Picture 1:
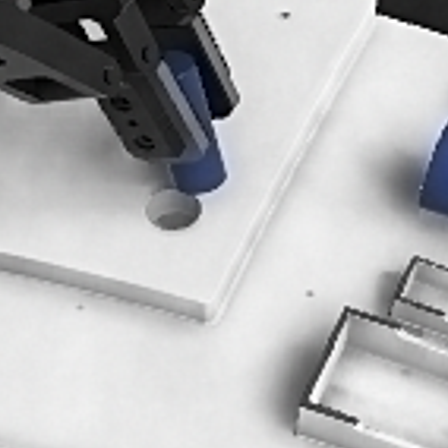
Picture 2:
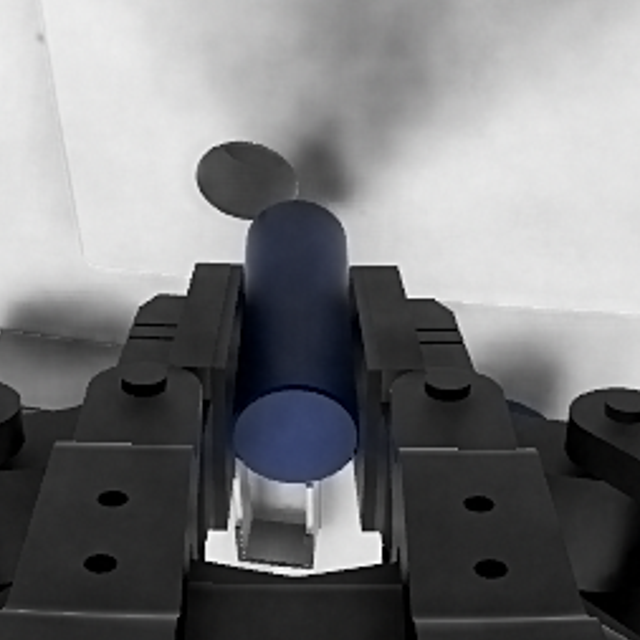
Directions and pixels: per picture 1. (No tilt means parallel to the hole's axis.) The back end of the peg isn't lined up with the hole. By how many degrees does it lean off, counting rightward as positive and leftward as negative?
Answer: -10°

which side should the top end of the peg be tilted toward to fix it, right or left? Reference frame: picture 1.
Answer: right

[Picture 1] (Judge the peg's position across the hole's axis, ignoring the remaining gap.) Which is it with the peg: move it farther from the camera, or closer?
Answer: Move it closer to the camera, 6.3 mm.

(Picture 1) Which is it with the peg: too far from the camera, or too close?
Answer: Too far from the camera, 6.3 mm.

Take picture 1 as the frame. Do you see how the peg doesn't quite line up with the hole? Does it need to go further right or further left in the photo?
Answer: It needs to go further left.

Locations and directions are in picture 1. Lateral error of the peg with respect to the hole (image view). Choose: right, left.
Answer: Right

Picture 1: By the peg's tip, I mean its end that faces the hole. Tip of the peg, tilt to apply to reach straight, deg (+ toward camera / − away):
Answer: -13°

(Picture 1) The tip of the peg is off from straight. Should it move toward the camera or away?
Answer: away

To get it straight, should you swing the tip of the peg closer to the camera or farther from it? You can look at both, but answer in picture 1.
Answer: farther
